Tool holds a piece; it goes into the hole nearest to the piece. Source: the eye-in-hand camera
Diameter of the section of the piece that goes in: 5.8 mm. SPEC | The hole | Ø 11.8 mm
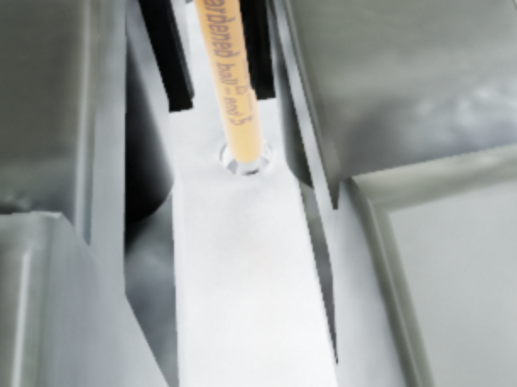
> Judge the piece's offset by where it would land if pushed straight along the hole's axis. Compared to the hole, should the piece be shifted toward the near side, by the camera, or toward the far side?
Toward the far side, 7.4 mm.
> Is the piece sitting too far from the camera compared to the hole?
No
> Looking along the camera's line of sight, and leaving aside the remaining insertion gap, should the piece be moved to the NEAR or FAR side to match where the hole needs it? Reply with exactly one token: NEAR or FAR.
FAR
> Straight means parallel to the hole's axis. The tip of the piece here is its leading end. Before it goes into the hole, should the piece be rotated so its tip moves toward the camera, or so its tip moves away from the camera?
It should be rotated so its tip moves toward the camera.
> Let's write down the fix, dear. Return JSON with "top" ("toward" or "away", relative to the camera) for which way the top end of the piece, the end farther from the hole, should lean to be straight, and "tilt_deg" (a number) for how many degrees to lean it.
{"top": "away", "tilt_deg": 21.2}
